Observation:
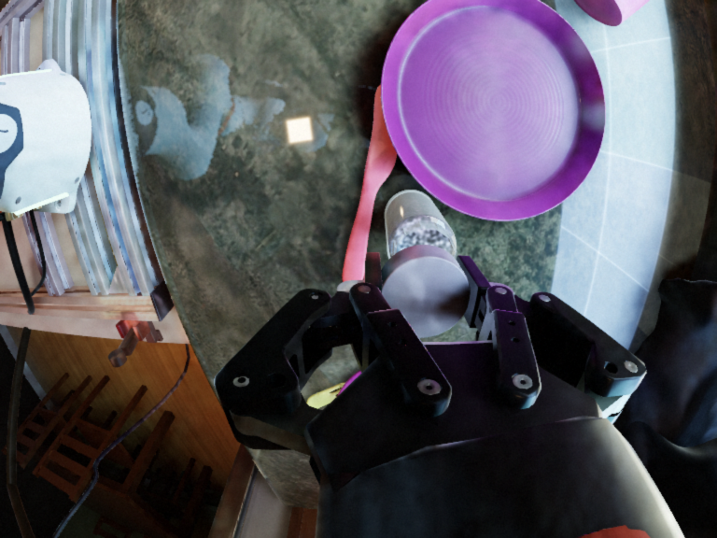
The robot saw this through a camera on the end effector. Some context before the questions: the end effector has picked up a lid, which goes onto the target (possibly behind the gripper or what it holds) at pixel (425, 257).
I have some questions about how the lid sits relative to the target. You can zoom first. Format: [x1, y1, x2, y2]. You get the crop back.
[350, 200, 490, 340]
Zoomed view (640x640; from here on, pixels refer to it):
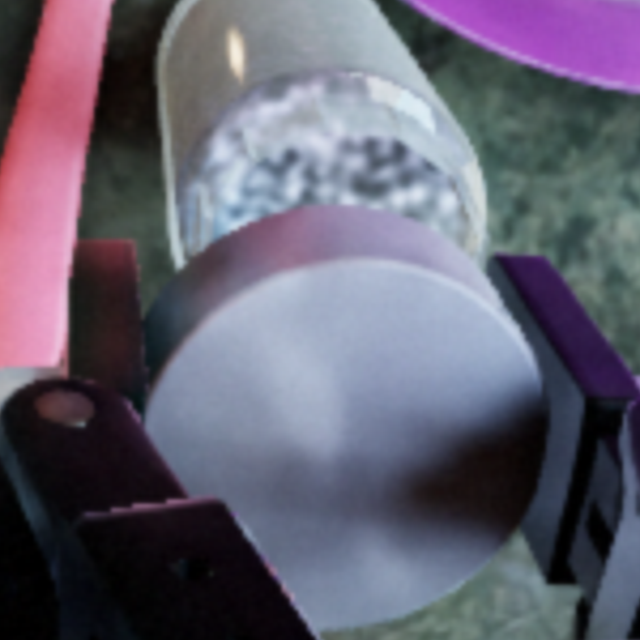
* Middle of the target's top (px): (343, 263)
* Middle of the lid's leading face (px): (322, 390)
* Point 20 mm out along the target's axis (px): (367, 335)
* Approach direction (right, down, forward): [0.05, -0.43, 0.90]
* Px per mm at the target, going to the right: 8.1
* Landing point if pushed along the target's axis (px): (297, 290)
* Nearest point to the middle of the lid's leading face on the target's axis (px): (375, 360)

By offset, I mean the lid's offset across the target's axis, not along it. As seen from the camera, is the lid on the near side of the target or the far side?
far

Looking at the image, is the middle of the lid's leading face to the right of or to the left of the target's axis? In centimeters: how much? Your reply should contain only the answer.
Left, 0.64 cm
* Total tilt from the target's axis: 2.1°
